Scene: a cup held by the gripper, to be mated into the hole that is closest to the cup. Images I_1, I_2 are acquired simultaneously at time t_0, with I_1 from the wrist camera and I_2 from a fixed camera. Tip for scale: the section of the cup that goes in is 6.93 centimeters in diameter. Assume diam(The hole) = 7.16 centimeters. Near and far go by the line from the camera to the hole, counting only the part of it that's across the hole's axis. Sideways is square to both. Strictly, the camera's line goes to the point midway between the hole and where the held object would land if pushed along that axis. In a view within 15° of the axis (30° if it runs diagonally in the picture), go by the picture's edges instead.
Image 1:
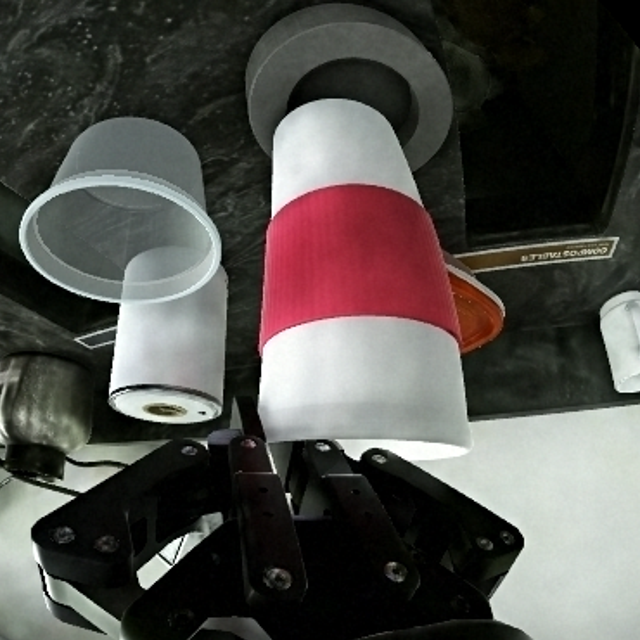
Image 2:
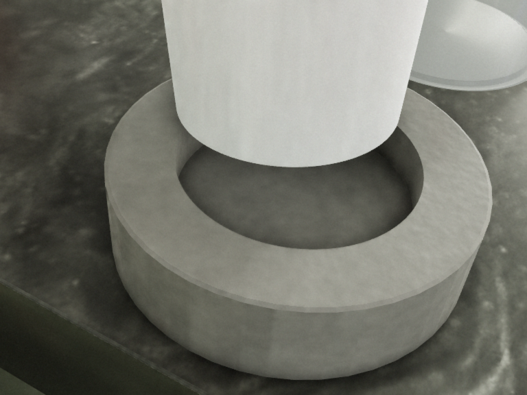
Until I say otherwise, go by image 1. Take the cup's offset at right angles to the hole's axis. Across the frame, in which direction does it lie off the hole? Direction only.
left
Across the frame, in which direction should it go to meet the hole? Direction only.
right
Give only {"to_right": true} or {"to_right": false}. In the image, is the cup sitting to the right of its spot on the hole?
{"to_right": false}
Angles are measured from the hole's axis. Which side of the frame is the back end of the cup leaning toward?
Left
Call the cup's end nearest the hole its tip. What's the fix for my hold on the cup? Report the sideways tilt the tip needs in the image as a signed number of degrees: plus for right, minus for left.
-3°
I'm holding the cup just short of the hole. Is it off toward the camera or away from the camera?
It's off away from the camera.
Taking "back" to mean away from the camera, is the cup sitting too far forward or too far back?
too far back
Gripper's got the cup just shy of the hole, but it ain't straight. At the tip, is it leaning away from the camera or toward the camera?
Toward
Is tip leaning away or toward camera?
toward
